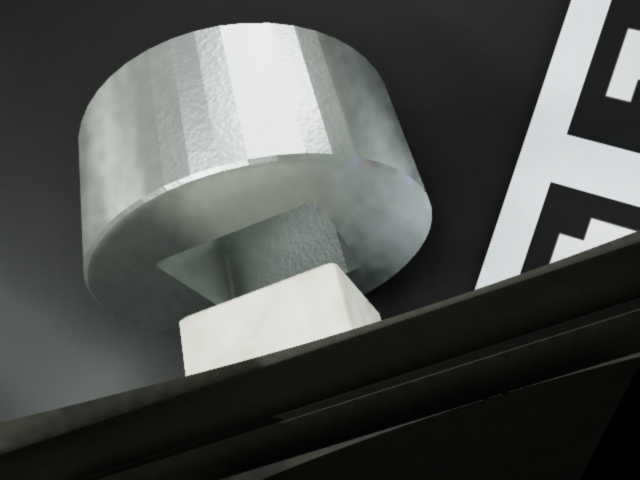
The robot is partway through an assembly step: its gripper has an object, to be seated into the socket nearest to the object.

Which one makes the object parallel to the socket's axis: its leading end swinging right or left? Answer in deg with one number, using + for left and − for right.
0.2
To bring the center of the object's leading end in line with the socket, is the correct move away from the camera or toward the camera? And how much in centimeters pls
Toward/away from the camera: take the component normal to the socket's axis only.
0.23 cm away
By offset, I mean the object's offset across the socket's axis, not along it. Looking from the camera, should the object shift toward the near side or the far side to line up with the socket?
Far side
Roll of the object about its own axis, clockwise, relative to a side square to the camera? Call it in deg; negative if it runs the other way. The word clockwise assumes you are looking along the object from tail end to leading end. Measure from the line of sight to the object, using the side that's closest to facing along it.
-18.2
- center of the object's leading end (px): (287, 314)
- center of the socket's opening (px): (267, 265)
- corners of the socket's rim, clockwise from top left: (152, 263), (315, 199), (363, 266), (231, 314)
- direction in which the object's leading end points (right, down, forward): [-0.22, -0.85, 0.48]
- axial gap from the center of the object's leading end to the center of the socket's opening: 1.24 cm
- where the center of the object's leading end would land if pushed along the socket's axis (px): (274, 258)
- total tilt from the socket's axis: 0.3 degrees
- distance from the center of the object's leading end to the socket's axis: 0.29 cm
